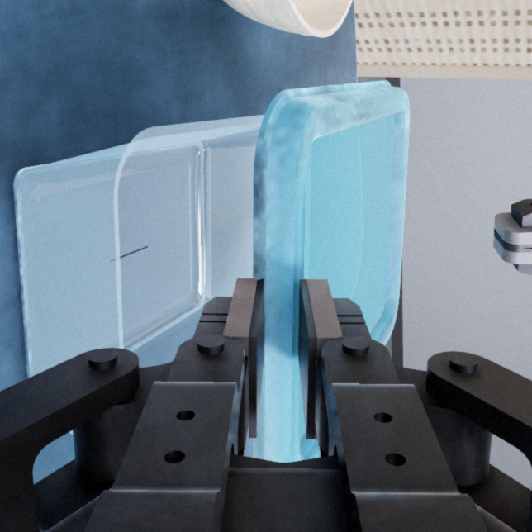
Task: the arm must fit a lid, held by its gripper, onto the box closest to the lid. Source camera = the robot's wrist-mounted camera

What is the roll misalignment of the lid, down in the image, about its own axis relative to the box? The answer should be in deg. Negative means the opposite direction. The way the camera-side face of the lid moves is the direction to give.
1.4
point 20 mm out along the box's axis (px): [289, 277]
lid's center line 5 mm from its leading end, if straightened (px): [353, 252]
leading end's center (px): [339, 250]
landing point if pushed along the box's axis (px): [248, 238]
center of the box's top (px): [239, 269]

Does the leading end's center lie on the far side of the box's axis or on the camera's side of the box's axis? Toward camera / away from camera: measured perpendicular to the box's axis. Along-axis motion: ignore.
far side

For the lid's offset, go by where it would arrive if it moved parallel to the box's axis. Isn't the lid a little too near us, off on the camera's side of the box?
No
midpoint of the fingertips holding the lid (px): [281, 326]
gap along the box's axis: 35.6 mm
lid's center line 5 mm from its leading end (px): [353, 252]
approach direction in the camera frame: [-0.92, -0.10, 0.39]
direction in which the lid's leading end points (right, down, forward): [-0.93, -0.10, 0.37]

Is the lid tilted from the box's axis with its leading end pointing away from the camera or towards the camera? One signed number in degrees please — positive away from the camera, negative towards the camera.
-1.4

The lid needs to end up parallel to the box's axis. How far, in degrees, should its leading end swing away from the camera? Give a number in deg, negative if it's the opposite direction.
1.4
